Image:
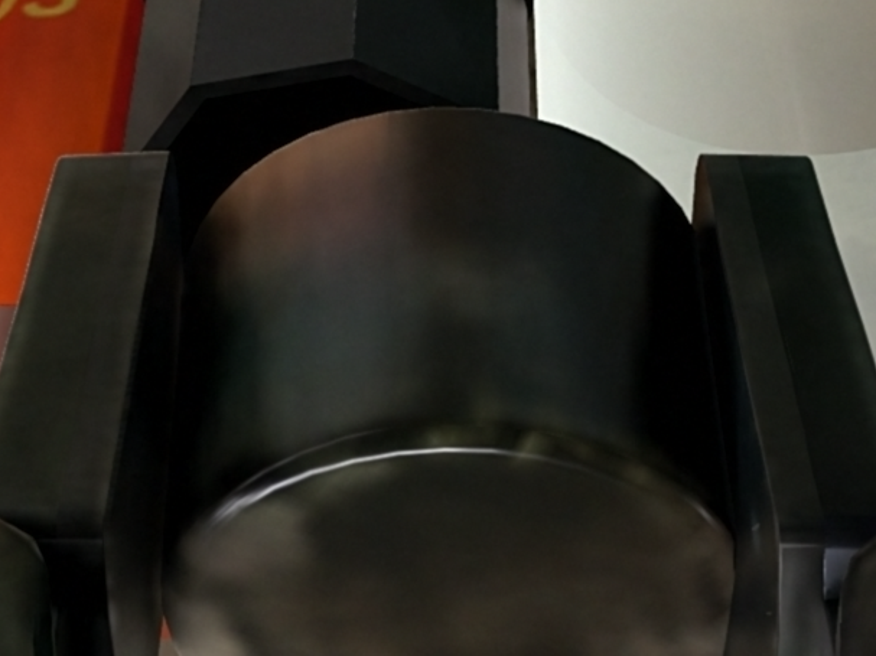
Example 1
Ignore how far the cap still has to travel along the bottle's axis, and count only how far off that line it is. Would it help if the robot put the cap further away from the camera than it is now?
Yes
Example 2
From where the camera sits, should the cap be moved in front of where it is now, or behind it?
behind
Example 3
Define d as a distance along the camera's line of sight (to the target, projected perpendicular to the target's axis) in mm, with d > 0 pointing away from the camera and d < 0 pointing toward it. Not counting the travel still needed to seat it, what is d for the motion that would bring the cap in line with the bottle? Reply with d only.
0.7
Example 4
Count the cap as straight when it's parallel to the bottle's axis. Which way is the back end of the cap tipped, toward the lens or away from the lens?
Toward the lens
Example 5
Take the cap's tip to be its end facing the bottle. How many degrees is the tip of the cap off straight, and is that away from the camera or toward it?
3°, away from the camera
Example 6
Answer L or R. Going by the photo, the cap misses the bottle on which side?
R
